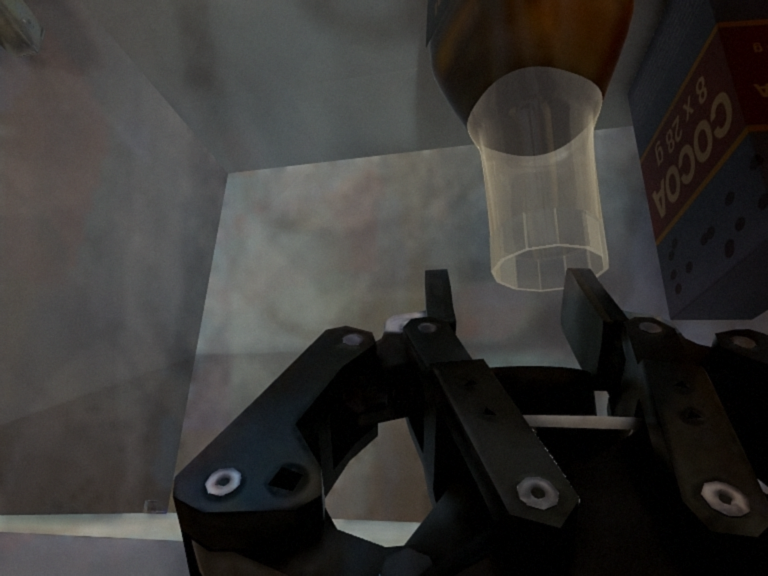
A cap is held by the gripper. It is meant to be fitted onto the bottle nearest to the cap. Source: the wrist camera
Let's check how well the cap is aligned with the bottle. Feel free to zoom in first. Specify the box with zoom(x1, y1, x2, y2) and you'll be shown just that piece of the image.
zoom(360, 220, 670, 530)
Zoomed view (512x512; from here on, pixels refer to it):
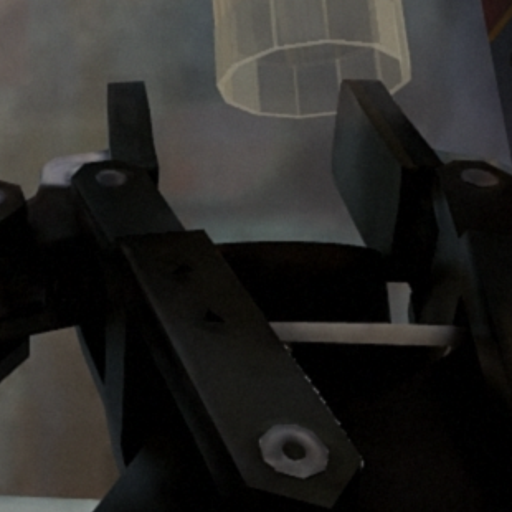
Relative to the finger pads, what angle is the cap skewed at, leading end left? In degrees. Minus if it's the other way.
0
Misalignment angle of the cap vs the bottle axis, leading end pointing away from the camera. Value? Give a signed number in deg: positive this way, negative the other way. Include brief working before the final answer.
Leading end at (258, 258)
10 mm back along its center line: (262, 317)
If it were straight, that would be at (262, 316)
The difference has a component of 0.9 px farther from the camera
At about 0.98 px/mm, that's 0.9 / 0.98 = 0.9 mm
Its rear end leans asin(0.9 / 10) = 5° that way, so its leading end points closer to the camera
So: -5
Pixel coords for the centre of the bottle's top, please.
(311, 82)
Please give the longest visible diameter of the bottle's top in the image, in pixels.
195
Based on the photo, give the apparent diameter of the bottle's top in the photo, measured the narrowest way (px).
75
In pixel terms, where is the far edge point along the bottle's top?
(311, 117)
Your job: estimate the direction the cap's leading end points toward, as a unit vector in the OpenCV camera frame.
[0.01, -0.96, 0.30]
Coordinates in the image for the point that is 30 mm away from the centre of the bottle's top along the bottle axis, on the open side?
(326, 237)
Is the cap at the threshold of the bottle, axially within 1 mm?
No
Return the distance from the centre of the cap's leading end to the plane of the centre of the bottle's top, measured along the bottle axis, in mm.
34.0
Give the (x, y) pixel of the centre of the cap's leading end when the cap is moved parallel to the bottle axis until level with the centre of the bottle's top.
(247, 81)
